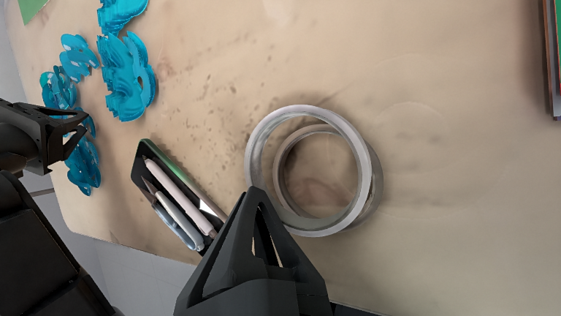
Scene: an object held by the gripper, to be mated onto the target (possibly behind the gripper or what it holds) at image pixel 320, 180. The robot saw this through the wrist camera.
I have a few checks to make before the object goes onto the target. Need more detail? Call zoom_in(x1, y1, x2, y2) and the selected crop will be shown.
zoom_in(190, 40, 440, 290)
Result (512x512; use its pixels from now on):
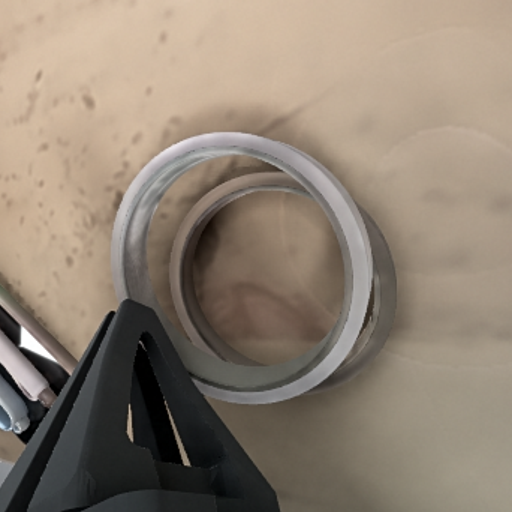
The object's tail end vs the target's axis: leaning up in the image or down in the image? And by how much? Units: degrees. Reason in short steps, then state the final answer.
Leading end at [235, 264]
10 mm back along its center line: [225, 269]
If it were straight, that would be at [225, 270]
The difference has a component of 0.3 px up in the image
At about 2.75 px/mm, that's 0.3 / 2.75 = 0.1 mm
Its tail end leans asin(0.1 / 10) = 1° that way, so its leading end points down in the image
Final answer: up, 1 degree
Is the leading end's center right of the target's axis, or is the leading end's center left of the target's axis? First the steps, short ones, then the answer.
Leading end at [235, 264], target at [267, 287]
Gap along the axis ≈ 5.8 mm
Pushed straight on, it lands at [241, 260]
Its miss has a component of 27.2 px left
Scale that way ≈ 2.53 px/mm
Offset = 27.2 / 2.53 = 10.8 mm
Final answer: left
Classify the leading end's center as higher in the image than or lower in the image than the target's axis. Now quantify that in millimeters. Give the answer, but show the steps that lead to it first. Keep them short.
Leading end at [235, 264], target at [267, 287]
Gap along the axis ≈ 5.8 mm
Pushed straight on, it lands at [241, 260]
Its miss has a component of 23.6 px up in the image
Scale that way ≈ 2.52 px/mm
Offset = 23.6 / 2.52 = 9.4 mm
Final answer: higher, 9.4 mm
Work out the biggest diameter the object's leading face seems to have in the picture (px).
252 px
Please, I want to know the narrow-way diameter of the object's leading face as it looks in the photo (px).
230 px
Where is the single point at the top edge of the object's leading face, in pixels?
[239, 136]
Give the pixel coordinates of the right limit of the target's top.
[397, 307]
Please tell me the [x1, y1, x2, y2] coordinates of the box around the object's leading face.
[134, 136, 371, 382]
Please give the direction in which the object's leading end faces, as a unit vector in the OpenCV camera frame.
[0.48, -0.15, 0.87]
